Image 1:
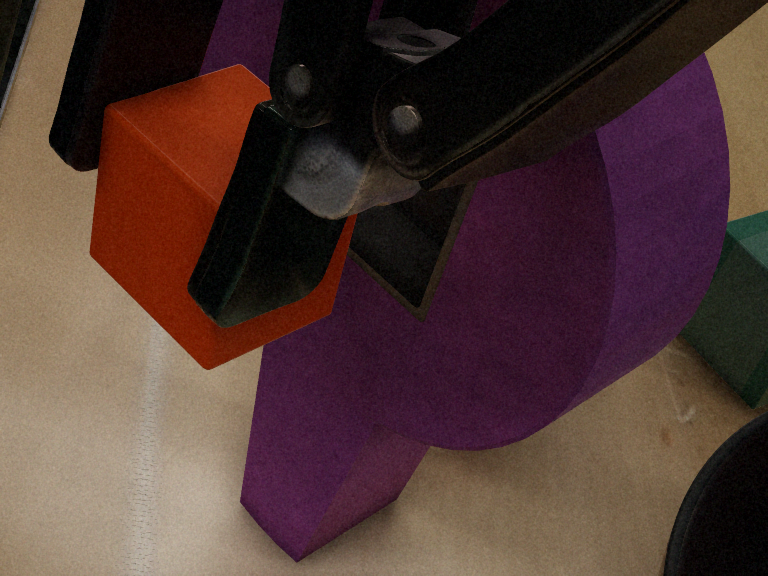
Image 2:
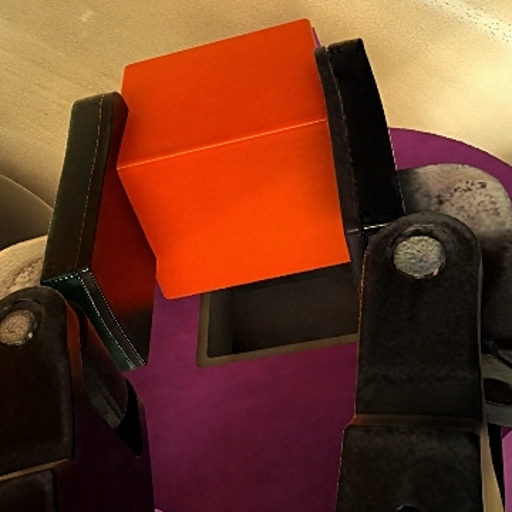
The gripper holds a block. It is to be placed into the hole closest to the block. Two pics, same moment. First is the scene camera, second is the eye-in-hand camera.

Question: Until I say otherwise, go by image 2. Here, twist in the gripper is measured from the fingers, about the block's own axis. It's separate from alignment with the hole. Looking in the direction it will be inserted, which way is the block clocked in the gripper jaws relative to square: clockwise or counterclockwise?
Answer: Counterclockwise
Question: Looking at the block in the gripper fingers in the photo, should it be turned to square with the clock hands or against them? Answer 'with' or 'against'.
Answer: with
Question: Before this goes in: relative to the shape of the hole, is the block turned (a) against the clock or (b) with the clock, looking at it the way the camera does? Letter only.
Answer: a
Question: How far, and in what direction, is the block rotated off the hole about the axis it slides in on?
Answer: 3 degrees counterclockwise
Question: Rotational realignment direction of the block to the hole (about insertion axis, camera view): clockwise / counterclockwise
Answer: clockwise
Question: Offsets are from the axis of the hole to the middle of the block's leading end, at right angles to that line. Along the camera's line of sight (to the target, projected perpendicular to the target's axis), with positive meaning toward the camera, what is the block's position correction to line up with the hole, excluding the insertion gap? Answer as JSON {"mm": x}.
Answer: {"mm": -10.0}
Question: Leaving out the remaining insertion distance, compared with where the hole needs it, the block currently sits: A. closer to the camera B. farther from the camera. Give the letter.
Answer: A
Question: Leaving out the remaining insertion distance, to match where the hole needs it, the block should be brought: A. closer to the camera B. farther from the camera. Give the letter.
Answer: B
